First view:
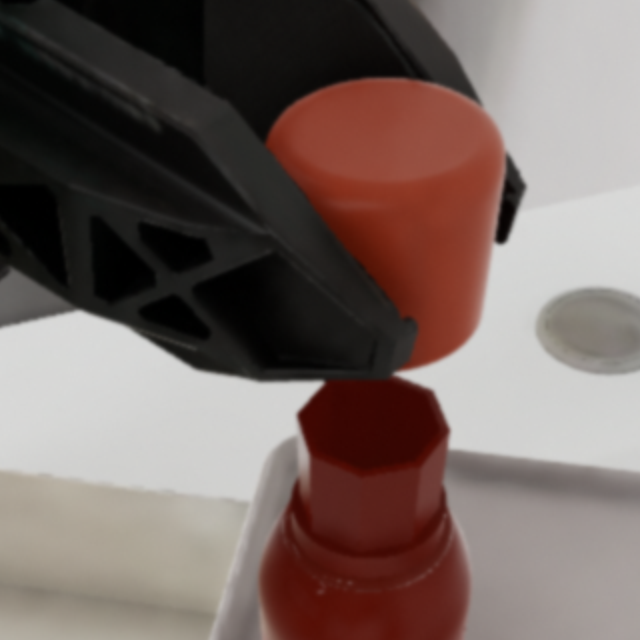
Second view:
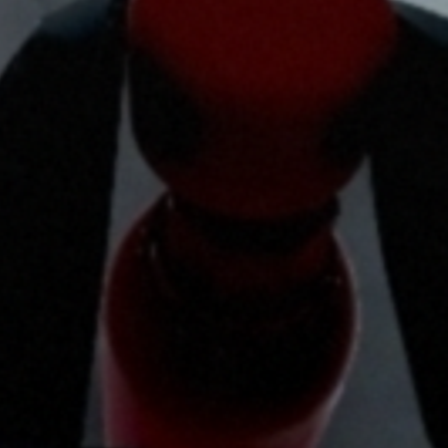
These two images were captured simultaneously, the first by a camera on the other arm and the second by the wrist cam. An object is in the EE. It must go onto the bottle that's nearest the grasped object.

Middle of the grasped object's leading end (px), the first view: (377, 306)
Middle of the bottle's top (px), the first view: (373, 422)
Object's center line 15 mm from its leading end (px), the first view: (383, 182)
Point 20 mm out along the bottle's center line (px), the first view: (380, 290)
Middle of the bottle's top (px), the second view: (255, 175)
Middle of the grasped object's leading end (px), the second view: (249, 113)
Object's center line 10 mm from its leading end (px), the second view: (256, 61)
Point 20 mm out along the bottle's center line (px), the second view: (272, 83)
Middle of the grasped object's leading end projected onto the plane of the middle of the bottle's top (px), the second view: (236, 185)
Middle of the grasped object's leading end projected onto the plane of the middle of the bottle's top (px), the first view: (372, 409)

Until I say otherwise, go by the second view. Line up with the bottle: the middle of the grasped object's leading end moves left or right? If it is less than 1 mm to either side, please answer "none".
Right

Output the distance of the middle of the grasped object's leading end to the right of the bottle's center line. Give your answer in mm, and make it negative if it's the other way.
-2

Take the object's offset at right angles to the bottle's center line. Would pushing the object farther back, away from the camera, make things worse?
No

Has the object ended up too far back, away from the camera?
No
